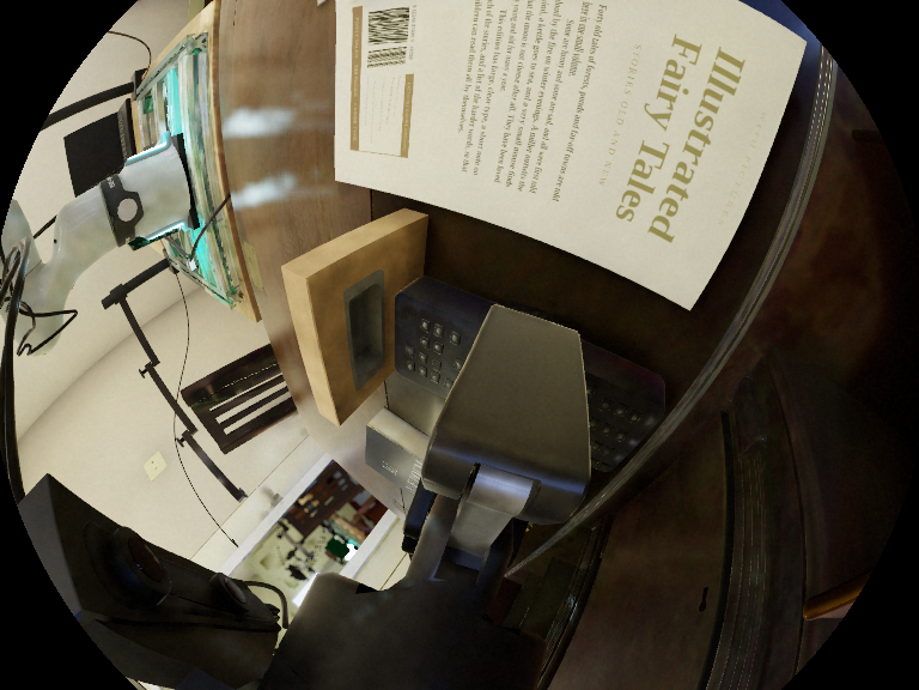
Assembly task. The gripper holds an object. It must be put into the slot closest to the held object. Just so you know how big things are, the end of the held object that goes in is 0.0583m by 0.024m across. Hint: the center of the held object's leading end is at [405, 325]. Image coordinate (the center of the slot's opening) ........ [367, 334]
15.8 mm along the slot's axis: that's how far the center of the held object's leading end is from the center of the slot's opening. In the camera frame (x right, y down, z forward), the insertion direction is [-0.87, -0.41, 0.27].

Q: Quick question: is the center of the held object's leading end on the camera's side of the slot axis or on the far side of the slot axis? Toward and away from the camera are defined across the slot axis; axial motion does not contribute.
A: far side
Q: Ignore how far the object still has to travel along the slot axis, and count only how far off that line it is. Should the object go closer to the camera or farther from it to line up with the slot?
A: Closer
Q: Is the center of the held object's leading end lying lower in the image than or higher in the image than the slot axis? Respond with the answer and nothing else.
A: higher
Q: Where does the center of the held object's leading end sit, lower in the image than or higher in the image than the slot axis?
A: higher
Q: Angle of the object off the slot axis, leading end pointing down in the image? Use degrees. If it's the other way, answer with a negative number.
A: 1
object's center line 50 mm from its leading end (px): [487, 362]
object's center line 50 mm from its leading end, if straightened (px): [486, 364]
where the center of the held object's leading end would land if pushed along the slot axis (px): [383, 314]
